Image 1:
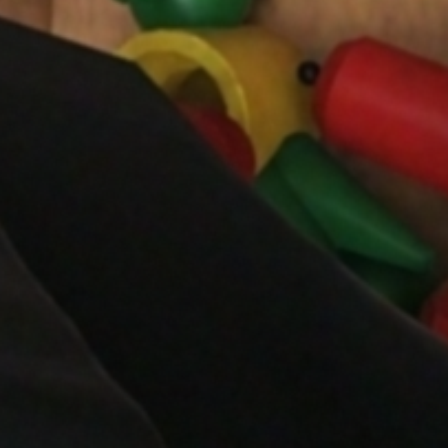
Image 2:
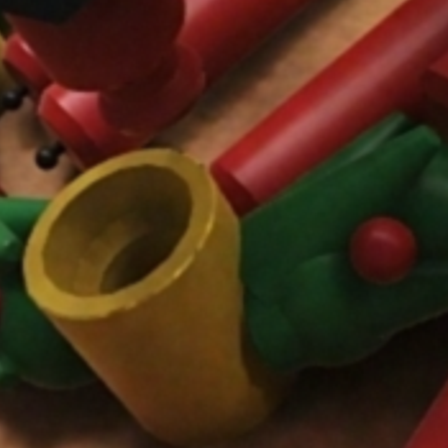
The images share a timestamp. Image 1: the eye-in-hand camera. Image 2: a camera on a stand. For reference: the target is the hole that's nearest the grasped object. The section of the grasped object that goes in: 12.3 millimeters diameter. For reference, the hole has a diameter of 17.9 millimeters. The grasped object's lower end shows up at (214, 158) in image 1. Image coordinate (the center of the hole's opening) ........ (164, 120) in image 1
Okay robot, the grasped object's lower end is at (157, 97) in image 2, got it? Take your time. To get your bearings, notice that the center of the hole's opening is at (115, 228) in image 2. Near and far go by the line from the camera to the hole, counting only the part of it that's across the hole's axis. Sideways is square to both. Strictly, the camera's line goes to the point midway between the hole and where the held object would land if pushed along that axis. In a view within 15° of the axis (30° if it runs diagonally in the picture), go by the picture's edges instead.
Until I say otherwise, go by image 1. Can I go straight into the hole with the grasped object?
No. Tilt the grasped object's rear end 3° toward the camera, pivoting on its leading end. Move the grasped object 5.9 mm up in the image and 10.7 mm away from the camera. Then push it straight in.
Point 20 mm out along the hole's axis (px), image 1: (82, 137)
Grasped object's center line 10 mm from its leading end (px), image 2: (115, 33)
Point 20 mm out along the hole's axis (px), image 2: (23, 104)
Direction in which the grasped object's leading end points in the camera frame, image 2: [0.40, 0.59, 0.70]
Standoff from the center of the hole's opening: 9.2 mm
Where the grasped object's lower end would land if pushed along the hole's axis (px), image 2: (193, 154)
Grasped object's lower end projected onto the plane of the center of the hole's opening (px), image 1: (247, 148)
